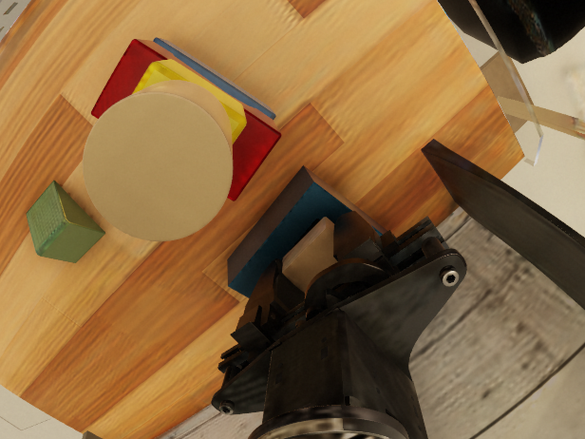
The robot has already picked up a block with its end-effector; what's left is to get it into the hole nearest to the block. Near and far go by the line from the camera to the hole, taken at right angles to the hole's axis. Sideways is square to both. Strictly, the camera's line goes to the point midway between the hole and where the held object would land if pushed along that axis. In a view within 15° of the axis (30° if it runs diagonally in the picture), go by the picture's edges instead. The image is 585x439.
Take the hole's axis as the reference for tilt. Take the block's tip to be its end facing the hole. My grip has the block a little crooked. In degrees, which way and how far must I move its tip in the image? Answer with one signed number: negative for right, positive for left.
10°
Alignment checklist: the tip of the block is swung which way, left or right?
right
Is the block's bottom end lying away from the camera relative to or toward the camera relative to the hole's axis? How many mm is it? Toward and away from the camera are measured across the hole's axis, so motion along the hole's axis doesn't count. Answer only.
3 mm toward
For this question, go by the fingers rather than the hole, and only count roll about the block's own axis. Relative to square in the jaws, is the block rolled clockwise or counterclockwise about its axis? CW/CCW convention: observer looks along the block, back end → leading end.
Counterclockwise
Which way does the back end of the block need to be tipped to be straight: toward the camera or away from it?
The back end needs to be tipped away from the camera.
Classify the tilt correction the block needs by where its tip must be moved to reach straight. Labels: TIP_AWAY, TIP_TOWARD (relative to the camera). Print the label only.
TIP_TOWARD
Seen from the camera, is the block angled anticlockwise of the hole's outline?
No
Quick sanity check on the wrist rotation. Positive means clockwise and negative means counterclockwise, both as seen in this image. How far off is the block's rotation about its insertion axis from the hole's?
2°
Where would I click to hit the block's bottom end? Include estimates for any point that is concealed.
[326, 256]
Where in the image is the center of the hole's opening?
[320, 259]
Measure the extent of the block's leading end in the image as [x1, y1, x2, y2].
[281, 215, 370, 293]
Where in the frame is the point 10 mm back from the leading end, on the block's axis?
[327, 267]
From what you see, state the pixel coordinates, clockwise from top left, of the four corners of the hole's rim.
[317, 217], [363, 251], [322, 296], [274, 267]
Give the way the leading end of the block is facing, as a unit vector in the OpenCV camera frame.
[0.03, -0.38, 0.92]
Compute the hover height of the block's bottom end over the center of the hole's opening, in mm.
5
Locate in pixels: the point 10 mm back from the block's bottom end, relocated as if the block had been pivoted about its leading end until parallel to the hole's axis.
[331, 267]
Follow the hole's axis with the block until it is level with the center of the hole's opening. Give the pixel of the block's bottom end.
[323, 251]
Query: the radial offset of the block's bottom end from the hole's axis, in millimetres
5
